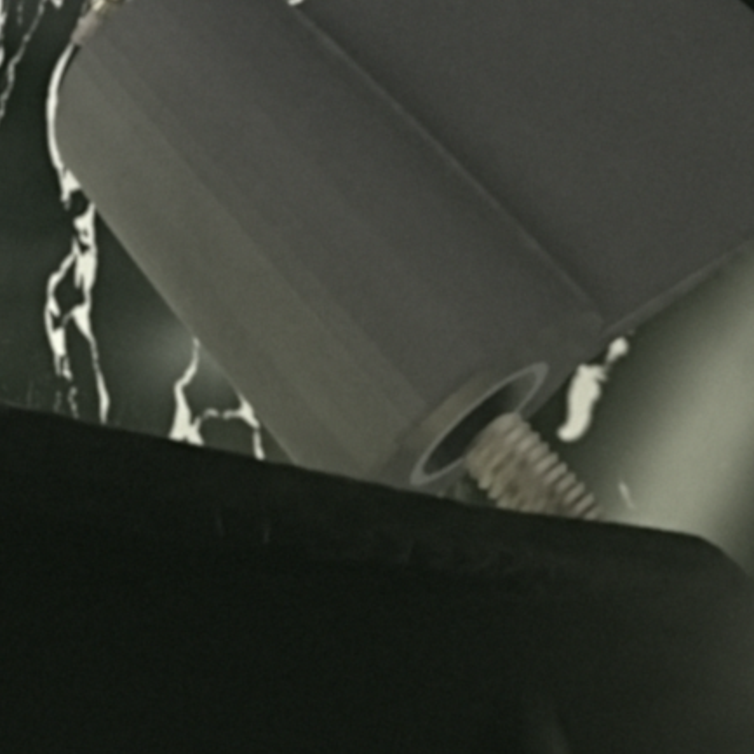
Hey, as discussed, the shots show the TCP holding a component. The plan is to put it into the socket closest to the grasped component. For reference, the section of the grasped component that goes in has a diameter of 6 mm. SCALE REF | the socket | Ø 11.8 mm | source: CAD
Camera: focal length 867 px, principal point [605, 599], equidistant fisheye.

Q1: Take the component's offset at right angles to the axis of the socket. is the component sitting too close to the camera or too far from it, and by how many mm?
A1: too close to the camera, 1.5 mm
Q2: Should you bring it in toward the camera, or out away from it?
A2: Out away from it
